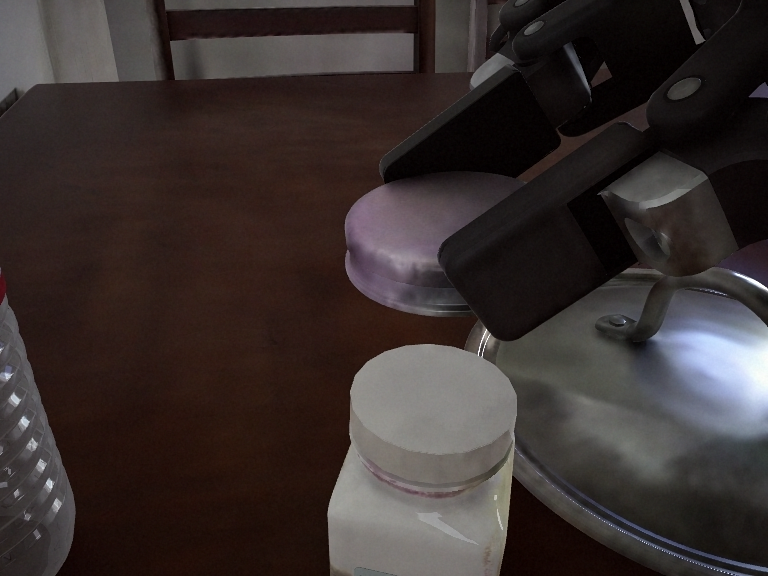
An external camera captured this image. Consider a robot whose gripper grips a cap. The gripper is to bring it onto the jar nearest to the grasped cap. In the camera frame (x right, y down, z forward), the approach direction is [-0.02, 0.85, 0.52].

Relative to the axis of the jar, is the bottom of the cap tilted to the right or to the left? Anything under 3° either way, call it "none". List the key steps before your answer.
Bottom at x=453, y=258
10 mm back along its center line: x=452, y=213
If it were straight, that would be at x=457, y=213
The difference has a component of 4.9 px to the left
At about 5.1 px/mm, that's 4.9 / 5.1 = 1.0 mm
Its top leans asin(1.0 / 10) = 6° that way, so its bottom points to the right
Answer: Right

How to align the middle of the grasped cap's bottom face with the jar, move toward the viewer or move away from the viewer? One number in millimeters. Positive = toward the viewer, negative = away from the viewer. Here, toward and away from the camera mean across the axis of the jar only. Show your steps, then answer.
Bottom at x=453, y=258, jar at x=433, y=393
Gap along the axis ≈ 35.4 mm
Pushed straight on, it lands at x=441, y=391
Its miss has a component of 2.6 px away from the viewer
Scale that way ≈ 2.8 px/mm
Offset = 2.6 / 2.8 = 0.9 mm
Answer: 0.9

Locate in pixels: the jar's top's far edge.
x=437, y=344

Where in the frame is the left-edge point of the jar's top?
x=350, y=384

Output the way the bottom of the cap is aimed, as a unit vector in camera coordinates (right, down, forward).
[0.07, 0.86, 0.51]
